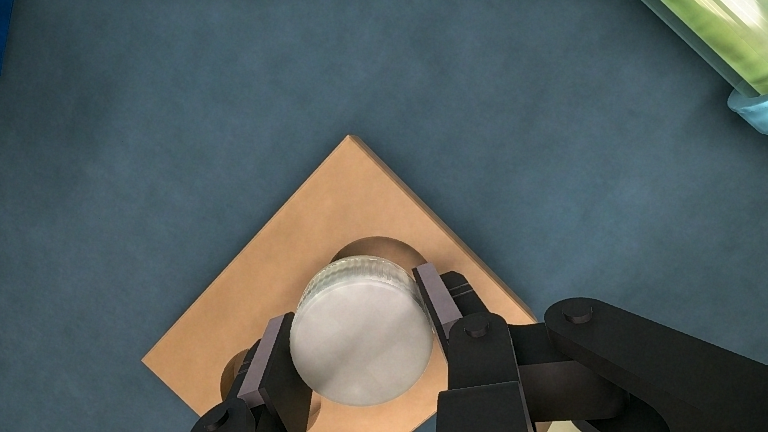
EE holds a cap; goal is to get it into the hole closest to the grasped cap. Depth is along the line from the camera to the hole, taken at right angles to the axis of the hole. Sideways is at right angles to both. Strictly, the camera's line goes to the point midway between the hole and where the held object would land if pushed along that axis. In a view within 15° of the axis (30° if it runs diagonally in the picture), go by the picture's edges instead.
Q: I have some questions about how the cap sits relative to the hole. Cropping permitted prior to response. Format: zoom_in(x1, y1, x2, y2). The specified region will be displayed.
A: zoom_in(250, 170, 460, 380)
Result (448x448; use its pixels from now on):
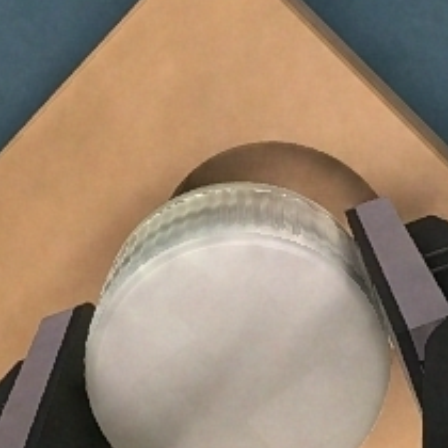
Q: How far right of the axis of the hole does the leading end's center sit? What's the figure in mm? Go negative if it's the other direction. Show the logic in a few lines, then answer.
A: Leading end at (240, 310), hole at (275, 262)
Gap along the axis ≈ 19.9 mm
Pushed straight in, it lands at (260, 261)
Its miss has a component of 13.8 px left
Scale that way ≈ 5.66 px/mm
Offset = 13.8 / 5.66 = 2.4 mm
=> -2.4
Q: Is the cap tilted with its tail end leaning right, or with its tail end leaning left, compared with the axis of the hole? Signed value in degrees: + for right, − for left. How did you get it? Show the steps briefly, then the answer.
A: Leading end at (240, 310)
10 mm back along its center line: (239, 342)
If it were straight, that would be at (227, 340)
The difference has a component of 12.2 px right
At about 7.12 px/mm, that's 12.2 / 7.12 = 1.7 mm
Its tail end leans asin(1.7 / 10) = 10° that way, so its leading end points left
=> 10
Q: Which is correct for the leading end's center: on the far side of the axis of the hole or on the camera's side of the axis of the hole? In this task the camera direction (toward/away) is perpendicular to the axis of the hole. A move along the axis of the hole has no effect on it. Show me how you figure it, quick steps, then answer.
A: Leading end at (240, 310), hole at (275, 262)
Gap along the axis ≈ 19.9 mm
Pushed straight in, it lands at (260, 261)
Its miss has a component of 5.1 px away from the camera
Scale that way ≈ 5.3 px/mm
Offset = 5.1 / 5.3 = 1.0 mm
=> far side
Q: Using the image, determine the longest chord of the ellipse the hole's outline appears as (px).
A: 248 px
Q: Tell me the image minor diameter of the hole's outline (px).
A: 231 px
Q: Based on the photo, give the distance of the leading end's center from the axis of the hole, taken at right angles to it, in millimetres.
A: 2.6 mm
